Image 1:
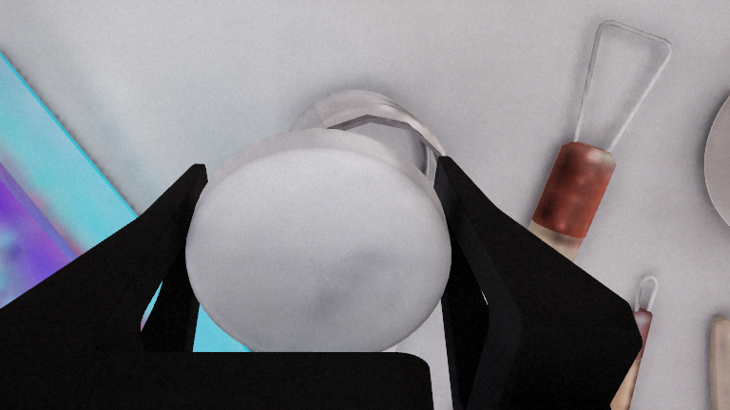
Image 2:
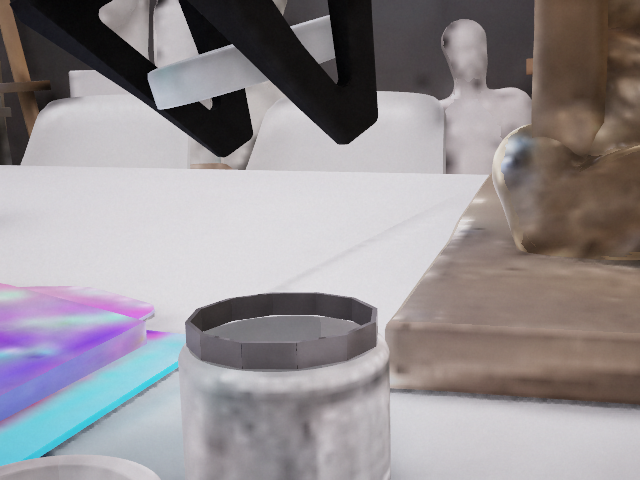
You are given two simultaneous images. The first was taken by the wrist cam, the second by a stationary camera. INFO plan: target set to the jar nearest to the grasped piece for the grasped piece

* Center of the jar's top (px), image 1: x=373, y=198
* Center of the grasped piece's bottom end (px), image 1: x=320, y=242
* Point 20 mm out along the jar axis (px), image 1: x=382, y=216
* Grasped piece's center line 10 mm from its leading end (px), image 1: x=319, y=267
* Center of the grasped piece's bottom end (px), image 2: x=256, y=77
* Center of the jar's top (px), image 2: x=282, y=314
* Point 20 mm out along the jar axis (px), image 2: x=280, y=245
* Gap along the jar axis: 65.7 mm
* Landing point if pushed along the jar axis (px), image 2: x=265, y=294
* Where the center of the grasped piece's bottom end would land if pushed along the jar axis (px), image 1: x=304, y=173
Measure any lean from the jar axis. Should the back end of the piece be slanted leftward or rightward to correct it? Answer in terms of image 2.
It should be slanted rightward.
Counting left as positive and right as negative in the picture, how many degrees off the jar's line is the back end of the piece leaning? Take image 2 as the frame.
15°
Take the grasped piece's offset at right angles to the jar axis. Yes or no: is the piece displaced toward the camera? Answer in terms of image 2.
No
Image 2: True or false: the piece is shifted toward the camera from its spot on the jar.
False
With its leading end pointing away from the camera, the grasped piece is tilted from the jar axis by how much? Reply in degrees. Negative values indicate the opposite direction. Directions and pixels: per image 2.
3
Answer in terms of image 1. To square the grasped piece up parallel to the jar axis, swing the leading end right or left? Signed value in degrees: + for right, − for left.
-10
